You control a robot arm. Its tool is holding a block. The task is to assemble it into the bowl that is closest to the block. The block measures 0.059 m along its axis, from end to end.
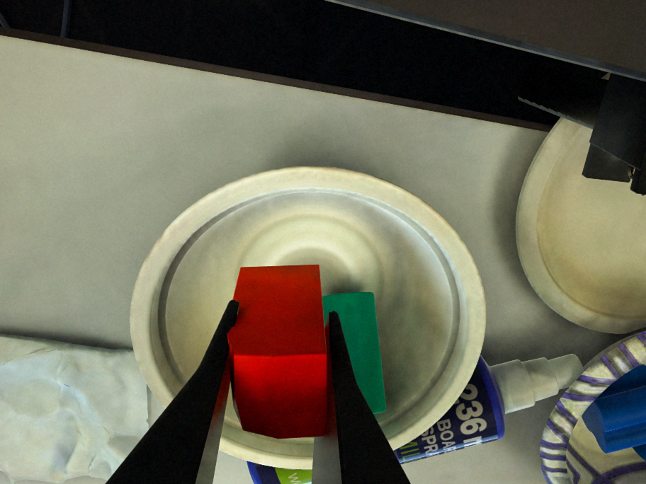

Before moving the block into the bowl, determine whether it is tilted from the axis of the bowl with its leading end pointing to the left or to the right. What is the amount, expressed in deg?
0.3° left
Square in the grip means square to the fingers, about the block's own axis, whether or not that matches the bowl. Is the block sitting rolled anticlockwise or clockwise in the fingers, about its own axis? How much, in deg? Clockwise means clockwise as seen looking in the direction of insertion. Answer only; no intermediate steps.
9.9° anticlockwise
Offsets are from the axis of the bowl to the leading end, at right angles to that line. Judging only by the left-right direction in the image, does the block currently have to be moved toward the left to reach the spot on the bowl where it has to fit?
No
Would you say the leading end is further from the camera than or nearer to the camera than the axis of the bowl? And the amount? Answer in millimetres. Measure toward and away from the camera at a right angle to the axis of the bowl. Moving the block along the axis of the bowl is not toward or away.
31.4 mm nearer
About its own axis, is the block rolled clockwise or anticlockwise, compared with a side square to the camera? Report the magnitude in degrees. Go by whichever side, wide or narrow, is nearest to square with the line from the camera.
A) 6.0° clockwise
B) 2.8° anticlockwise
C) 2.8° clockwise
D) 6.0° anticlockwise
D
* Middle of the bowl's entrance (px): (311, 340)
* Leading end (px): (281, 299)
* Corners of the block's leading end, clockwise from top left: (239, 266), (319, 263), (321, 330), (246, 334)
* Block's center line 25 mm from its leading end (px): (279, 335)
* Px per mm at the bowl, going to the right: 2.3
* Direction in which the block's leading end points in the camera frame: [-0.07, -0.43, 0.90]
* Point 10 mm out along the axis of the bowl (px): (312, 353)
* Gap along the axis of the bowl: 19.7 mm
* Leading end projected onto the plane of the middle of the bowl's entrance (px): (283, 276)
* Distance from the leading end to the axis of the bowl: 33.7 mm
